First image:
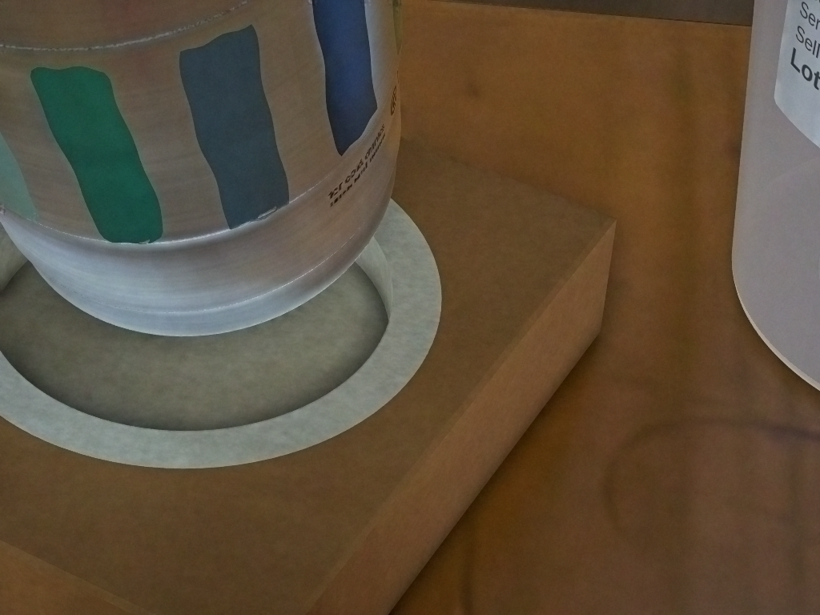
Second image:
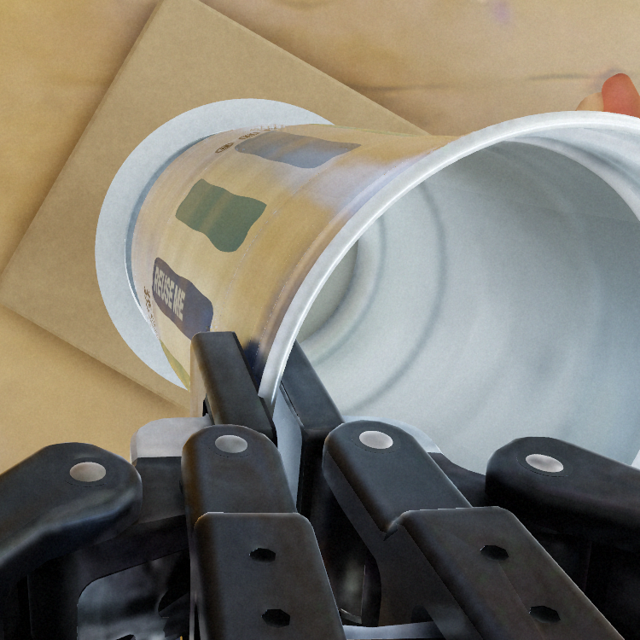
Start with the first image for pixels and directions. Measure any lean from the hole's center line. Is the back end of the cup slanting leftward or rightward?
It slants leftward.
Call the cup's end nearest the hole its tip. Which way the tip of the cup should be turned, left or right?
It should be turned to the left.
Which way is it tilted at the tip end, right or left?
right
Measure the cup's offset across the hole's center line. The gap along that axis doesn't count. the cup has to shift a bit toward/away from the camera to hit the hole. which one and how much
toward, 2 mm
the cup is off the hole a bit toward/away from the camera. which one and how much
away, 2 mm
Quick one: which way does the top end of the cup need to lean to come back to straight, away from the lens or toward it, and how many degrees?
Away from the lens, 15°
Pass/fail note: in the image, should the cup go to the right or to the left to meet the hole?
To the left
